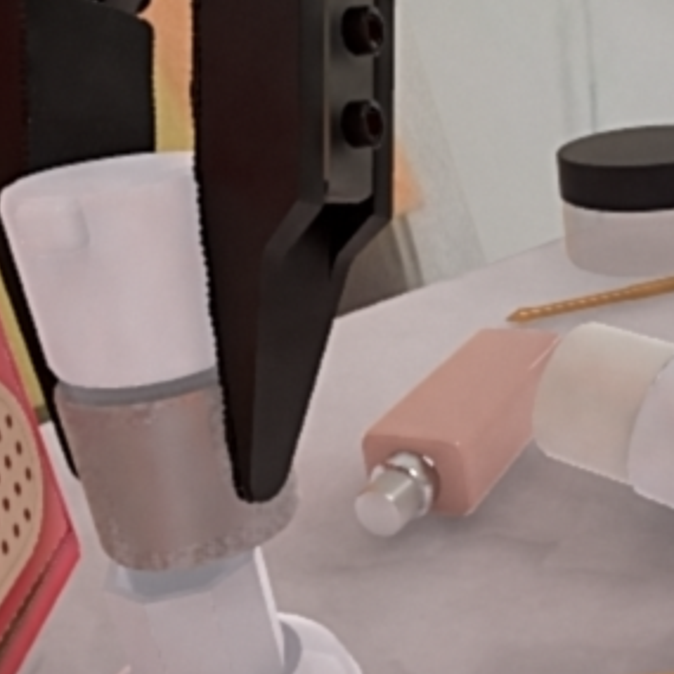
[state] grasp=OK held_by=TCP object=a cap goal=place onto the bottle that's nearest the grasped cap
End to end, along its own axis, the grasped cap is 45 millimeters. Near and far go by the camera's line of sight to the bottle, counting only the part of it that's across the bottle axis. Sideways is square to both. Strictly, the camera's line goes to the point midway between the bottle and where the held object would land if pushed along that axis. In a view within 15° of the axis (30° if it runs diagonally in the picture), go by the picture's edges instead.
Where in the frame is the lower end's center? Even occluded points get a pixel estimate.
(205, 522)
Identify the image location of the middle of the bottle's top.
(181, 557)
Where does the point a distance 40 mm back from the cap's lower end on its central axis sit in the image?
(122, 214)
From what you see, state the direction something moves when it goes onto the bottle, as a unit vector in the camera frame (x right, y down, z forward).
[0.09, 0.89, 0.45]
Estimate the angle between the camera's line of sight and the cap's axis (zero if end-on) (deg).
64.1°
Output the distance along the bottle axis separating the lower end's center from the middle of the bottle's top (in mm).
4.9 mm
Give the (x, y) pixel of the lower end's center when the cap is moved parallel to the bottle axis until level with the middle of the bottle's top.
(214, 554)
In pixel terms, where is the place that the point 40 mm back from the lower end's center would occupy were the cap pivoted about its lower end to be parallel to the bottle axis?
(118, 218)
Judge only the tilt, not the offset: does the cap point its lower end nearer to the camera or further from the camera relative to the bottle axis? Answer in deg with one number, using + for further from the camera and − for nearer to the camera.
-2.4
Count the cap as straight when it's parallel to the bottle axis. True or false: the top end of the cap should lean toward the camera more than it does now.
True
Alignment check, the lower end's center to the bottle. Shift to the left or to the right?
left
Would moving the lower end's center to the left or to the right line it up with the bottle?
left
